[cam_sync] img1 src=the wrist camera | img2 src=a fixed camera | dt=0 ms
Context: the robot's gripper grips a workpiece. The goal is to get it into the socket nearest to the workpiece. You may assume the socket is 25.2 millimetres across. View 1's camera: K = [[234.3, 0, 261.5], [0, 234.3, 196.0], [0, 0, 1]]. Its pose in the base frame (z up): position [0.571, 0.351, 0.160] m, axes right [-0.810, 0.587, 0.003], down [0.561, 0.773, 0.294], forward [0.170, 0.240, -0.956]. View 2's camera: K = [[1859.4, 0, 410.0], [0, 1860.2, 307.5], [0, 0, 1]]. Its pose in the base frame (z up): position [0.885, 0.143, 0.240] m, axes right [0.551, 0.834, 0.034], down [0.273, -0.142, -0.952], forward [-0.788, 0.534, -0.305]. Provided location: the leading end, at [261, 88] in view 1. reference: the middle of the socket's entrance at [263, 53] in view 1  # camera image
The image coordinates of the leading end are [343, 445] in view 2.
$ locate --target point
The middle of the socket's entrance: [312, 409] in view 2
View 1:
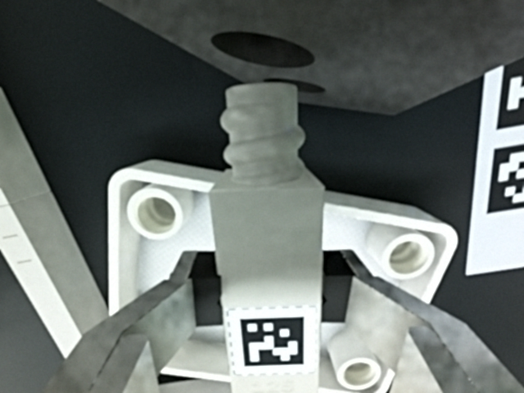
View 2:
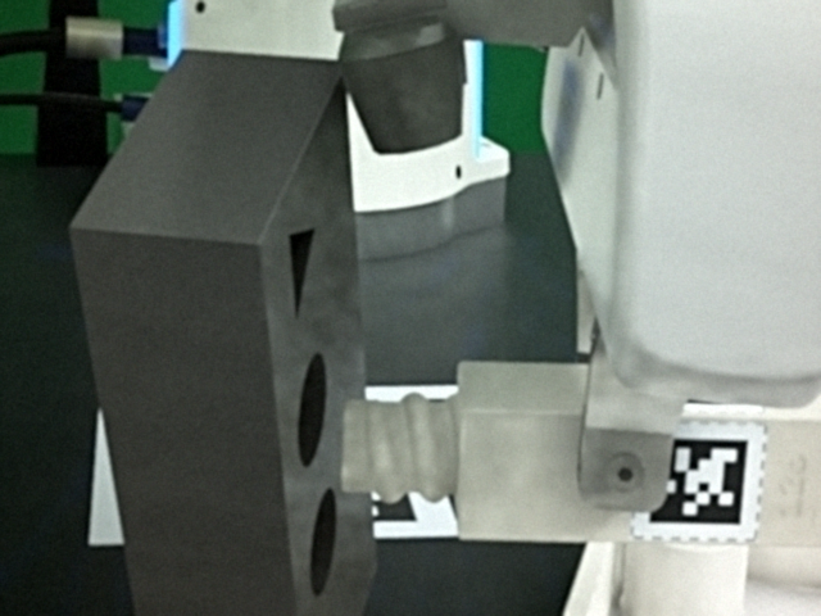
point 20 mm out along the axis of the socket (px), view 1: [251, 136]
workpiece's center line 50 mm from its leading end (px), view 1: [268, 246]
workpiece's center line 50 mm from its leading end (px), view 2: [572, 451]
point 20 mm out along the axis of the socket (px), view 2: [402, 419]
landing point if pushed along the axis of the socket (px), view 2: [312, 442]
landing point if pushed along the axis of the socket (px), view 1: [265, 61]
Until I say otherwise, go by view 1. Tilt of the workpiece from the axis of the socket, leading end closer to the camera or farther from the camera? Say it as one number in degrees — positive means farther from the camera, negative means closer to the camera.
1
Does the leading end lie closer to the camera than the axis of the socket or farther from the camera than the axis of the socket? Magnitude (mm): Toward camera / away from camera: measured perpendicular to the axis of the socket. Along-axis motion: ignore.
farther, 7.8 mm
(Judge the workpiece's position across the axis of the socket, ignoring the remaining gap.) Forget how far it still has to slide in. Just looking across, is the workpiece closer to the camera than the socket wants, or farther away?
farther away
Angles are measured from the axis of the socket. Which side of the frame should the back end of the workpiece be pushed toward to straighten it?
Left
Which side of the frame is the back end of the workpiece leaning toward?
Right
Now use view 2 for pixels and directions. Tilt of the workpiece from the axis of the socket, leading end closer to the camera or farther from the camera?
closer
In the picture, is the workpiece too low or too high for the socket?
It's too low in the picture.
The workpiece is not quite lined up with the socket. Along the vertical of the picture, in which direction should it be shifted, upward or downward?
Upward
